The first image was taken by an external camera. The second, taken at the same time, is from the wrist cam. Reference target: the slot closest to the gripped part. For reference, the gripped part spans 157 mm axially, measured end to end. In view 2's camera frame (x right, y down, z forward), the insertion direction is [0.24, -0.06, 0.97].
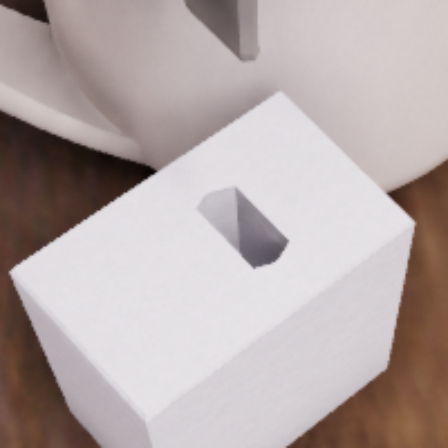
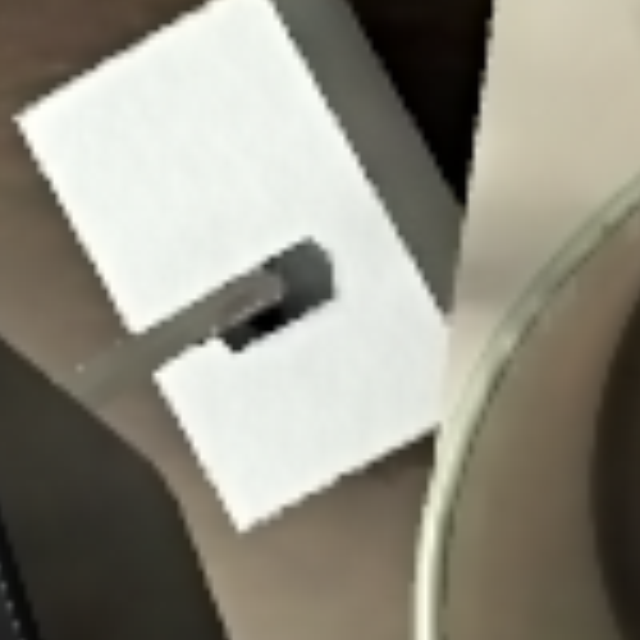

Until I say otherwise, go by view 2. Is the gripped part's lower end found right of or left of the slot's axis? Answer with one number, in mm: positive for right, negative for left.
+2.7
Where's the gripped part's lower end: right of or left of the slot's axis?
Right
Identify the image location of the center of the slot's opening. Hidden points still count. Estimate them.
[270, 295]
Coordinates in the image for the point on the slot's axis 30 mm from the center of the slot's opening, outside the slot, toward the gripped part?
[194, 315]
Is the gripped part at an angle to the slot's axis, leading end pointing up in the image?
Yes
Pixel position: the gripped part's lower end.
[232, 308]
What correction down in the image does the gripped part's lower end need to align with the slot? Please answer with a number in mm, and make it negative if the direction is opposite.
+0.5
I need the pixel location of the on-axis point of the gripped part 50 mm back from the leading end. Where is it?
[100, 389]
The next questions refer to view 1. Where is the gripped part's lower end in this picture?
[222, 32]
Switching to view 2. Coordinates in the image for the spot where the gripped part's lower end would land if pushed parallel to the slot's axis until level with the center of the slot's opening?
[301, 290]
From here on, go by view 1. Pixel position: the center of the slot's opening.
[243, 225]
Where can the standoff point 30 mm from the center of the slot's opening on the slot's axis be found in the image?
[231, 41]
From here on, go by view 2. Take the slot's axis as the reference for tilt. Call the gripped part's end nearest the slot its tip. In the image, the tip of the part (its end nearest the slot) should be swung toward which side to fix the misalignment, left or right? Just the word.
right
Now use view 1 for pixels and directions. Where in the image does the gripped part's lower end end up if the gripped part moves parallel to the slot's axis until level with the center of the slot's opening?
[235, 207]
